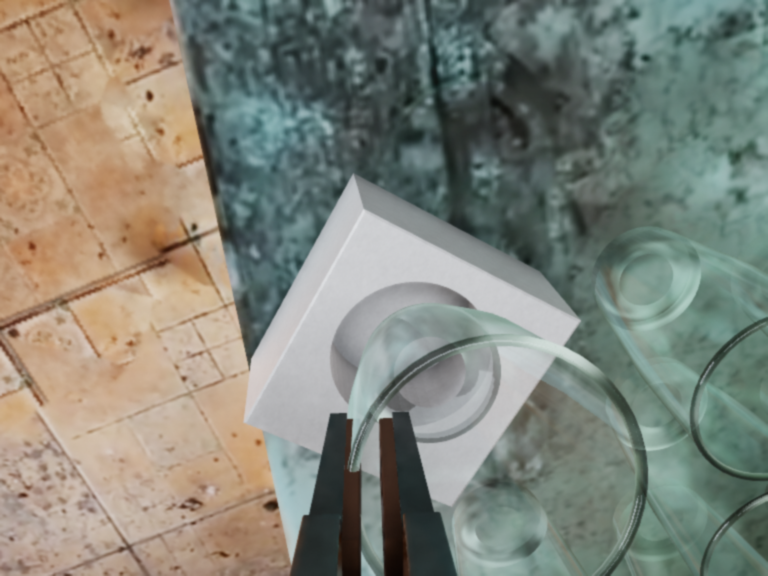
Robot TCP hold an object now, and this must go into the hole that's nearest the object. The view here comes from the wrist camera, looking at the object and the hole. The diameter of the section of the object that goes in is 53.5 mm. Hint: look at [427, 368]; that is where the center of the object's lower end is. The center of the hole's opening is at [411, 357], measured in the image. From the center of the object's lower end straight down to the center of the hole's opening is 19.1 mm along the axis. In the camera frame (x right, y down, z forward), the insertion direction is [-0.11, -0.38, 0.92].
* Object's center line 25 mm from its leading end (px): [439, 386]
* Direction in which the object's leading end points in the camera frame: [-0.08, -0.11, 0.99]
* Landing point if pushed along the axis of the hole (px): [419, 343]
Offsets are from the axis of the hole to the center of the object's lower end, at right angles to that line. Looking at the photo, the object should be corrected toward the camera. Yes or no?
No
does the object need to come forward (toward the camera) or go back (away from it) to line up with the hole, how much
back, 4.5 mm
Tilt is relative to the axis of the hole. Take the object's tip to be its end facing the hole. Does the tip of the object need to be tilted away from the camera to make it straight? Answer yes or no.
no
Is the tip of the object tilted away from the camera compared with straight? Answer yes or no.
yes
